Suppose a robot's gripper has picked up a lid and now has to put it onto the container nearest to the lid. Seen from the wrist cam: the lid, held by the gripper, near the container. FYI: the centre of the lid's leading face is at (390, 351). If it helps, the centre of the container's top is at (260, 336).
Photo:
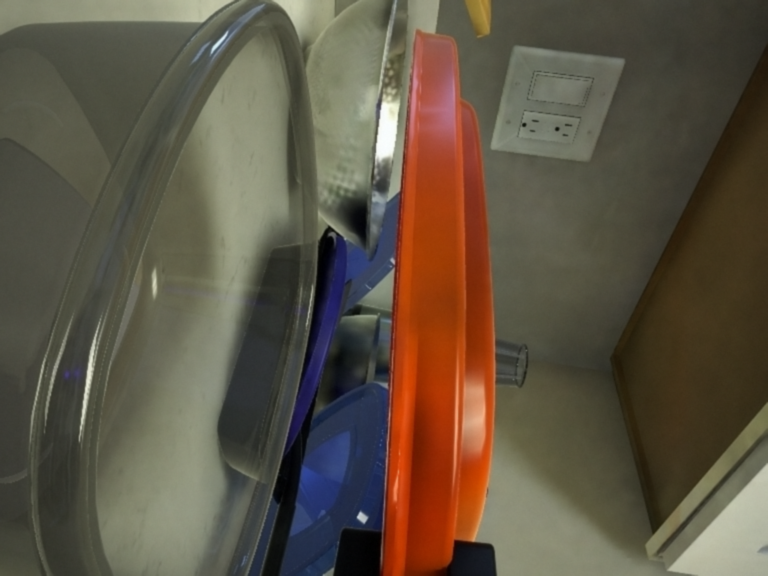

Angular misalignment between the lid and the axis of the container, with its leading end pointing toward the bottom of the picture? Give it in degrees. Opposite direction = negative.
+5
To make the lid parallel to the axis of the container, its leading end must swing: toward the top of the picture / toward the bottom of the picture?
up
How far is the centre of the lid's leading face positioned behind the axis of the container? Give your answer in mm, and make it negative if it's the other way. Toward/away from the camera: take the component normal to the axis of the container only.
0
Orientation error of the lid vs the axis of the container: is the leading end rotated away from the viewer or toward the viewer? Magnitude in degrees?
toward, 1°
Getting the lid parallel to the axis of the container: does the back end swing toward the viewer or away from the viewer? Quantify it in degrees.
toward, 1°
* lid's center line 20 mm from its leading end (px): (454, 354)
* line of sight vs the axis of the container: 76°
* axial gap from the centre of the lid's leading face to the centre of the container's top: 41 mm
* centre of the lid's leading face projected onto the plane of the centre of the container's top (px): (261, 332)
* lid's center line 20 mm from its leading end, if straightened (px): (454, 360)
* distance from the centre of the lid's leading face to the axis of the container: 1 mm
